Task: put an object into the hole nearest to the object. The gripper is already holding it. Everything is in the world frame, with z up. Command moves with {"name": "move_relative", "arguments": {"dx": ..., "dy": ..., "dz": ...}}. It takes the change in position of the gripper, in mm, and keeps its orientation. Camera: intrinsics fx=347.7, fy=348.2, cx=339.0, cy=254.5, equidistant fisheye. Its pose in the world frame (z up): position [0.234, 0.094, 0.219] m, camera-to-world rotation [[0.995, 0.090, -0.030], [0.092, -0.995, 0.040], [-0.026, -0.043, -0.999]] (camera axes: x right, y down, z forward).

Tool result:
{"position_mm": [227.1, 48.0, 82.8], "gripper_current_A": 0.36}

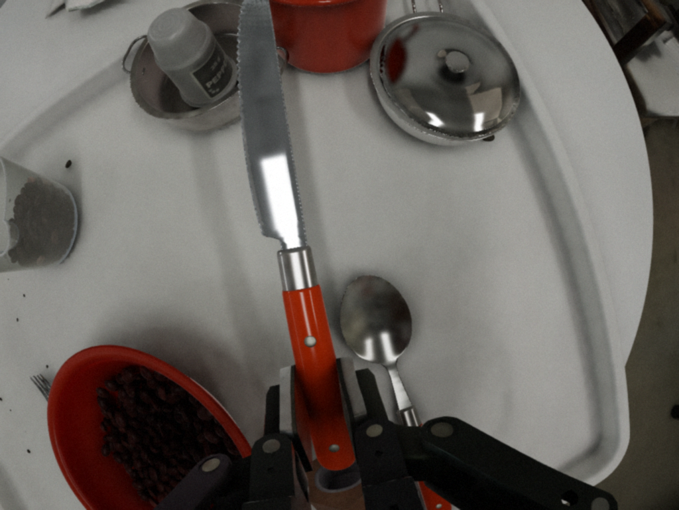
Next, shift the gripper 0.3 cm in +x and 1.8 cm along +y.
{"name": "move_relative", "arguments": {"dx": 3.0, "dy": 18.0, "dz": 0.0}}
